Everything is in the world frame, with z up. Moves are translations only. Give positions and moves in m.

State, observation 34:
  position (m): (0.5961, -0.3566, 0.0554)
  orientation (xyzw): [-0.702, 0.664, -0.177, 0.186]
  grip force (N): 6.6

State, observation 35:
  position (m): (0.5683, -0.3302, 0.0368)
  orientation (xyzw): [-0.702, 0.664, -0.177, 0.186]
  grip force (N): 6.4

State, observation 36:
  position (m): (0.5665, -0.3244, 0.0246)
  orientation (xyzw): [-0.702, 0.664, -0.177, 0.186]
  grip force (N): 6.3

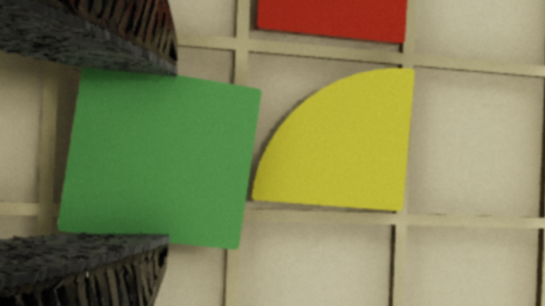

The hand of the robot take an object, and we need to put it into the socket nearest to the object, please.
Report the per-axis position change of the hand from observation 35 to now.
(-0.0018, 0.0058, -0.0122)
